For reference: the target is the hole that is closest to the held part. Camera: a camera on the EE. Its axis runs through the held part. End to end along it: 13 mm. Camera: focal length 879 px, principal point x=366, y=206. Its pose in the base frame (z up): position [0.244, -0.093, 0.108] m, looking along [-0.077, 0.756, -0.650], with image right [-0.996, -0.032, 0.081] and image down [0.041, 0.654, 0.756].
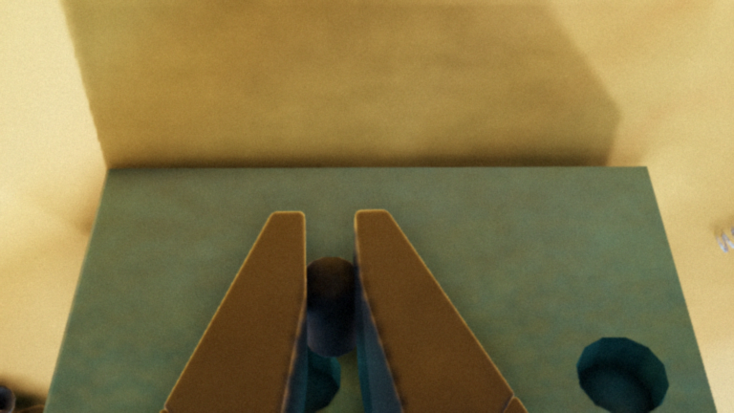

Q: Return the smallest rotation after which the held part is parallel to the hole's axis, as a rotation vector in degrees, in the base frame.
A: [-6, 0, 1]
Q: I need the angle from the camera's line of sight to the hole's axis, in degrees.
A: 30°
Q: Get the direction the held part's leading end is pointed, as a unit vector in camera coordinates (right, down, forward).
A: [0.00, 0.73, 0.69]
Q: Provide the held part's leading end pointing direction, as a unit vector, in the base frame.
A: [-0.02, 0.99, 0.10]
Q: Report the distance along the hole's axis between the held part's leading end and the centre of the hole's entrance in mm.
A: 7.0 mm
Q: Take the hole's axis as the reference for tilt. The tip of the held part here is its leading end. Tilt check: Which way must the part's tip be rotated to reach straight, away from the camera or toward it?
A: The tip must be rotated 6° away from the camera.
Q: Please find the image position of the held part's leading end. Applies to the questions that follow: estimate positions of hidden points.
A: x=332, y=337
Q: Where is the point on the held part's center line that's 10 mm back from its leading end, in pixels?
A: x=330, y=289
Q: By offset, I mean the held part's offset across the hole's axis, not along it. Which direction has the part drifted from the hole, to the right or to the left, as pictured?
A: It has drifted to the right.
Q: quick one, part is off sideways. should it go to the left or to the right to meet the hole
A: to the left
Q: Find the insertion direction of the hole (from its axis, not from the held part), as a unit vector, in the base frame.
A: [-0.04, 1.00, 0.00]
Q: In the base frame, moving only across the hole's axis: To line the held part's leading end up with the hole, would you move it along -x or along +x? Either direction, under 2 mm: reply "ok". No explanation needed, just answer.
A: +x
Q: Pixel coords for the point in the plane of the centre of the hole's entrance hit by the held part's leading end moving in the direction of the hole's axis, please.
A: x=334, y=363
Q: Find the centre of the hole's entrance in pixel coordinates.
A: x=296, y=376
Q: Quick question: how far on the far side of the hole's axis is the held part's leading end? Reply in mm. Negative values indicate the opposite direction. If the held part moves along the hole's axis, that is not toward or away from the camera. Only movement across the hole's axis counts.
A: 1.5
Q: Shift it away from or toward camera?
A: Toward
